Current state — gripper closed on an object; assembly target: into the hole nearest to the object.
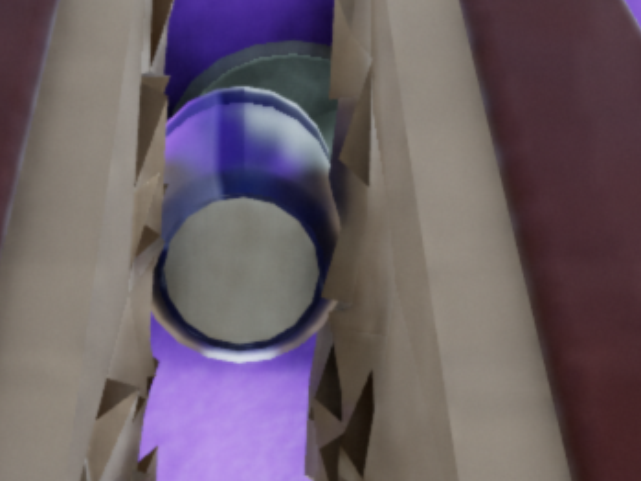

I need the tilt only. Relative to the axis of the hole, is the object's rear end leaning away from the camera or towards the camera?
towards
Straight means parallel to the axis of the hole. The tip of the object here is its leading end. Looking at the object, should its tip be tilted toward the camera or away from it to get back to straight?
toward
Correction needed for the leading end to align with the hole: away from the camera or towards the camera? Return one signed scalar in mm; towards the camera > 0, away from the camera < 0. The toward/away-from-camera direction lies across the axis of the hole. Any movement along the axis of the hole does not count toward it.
0
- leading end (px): (240, 169)
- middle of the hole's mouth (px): (288, 142)
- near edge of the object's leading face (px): (237, 82)
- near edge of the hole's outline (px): (286, 53)
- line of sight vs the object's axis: 16°
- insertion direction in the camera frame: [0.03, -0.56, 0.83]
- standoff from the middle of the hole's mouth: 1 mm
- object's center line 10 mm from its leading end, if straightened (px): (244, 358)
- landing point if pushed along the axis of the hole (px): (240, 148)
